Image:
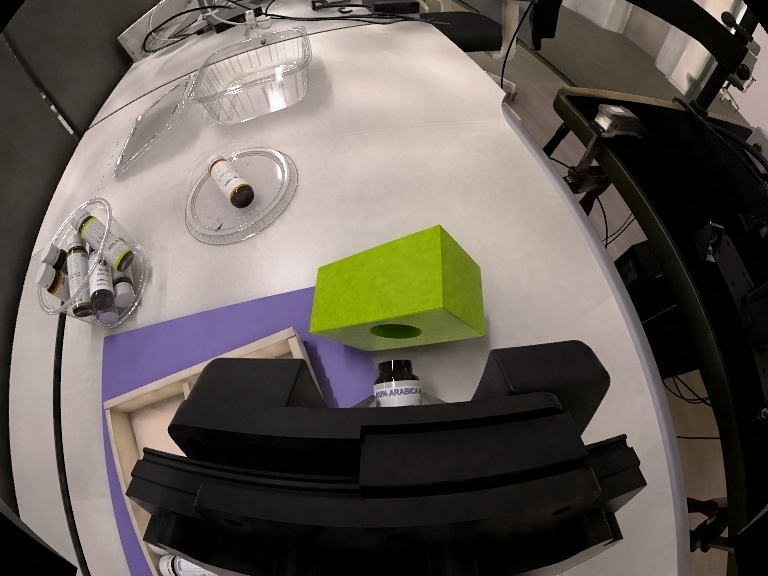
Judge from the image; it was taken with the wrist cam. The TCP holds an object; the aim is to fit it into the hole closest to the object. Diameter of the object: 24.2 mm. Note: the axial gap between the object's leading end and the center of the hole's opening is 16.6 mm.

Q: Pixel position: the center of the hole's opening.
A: (395, 331)

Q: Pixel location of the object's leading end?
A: (395, 363)

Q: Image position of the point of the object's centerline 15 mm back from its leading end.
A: (397, 392)

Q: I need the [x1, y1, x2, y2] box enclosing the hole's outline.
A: [369, 324, 422, 338]

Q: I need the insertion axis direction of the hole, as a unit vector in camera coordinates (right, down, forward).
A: [0.05, -0.91, 0.40]

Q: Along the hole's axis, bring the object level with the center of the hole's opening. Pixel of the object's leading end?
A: (396, 333)

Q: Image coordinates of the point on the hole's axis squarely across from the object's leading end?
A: (394, 362)

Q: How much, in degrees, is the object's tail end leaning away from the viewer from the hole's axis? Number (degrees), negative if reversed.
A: -1

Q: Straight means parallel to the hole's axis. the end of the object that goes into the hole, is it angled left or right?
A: left

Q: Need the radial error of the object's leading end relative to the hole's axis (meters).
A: 0.002
